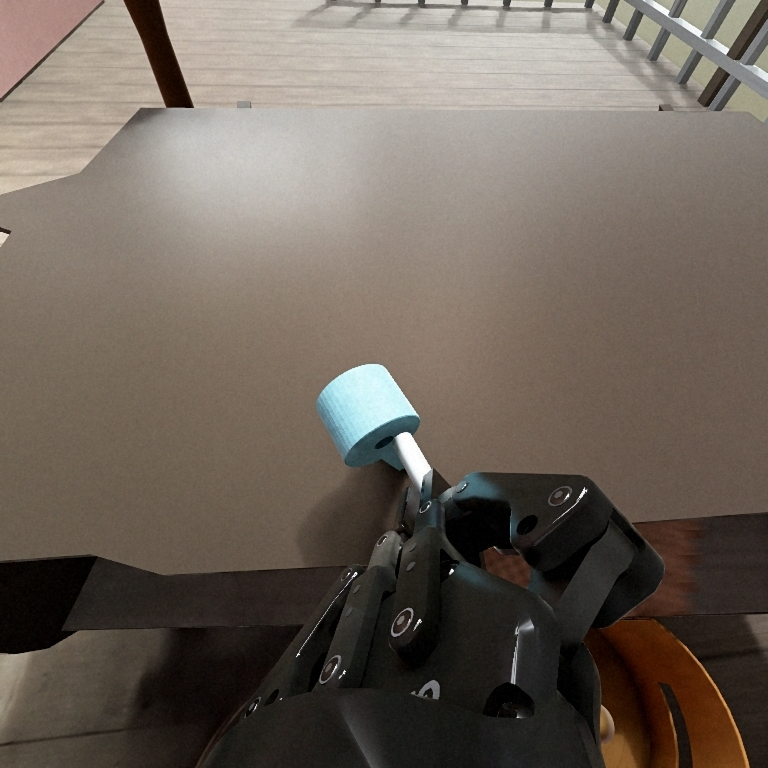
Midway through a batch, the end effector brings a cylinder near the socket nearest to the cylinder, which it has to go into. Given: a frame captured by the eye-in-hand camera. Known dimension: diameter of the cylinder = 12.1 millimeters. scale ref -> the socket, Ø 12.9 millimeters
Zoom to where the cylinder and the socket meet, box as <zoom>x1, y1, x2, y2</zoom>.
<zoom>340, 390, 440, 490</zoom>
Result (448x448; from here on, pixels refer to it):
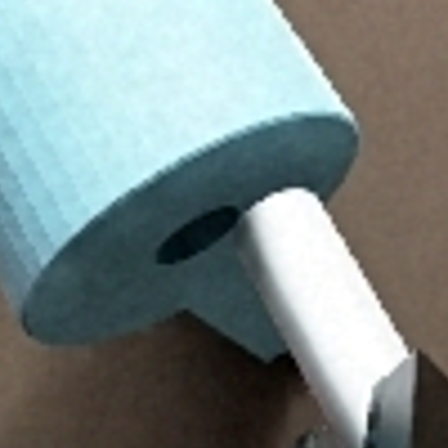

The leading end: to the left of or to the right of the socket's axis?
right

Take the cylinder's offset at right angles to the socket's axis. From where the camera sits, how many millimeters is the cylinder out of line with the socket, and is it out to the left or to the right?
9.5 mm, to the right

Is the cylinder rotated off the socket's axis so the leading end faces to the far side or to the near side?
far side

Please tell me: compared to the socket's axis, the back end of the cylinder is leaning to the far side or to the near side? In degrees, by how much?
11° to the near side

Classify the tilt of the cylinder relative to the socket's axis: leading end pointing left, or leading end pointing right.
right

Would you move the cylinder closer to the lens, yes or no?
No

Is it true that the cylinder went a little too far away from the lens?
No
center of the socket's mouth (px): (197, 235)
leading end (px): (274, 219)
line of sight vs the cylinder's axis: 60°
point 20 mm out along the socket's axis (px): (276, 363)

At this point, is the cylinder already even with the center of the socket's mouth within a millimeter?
no
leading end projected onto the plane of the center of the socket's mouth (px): (248, 179)
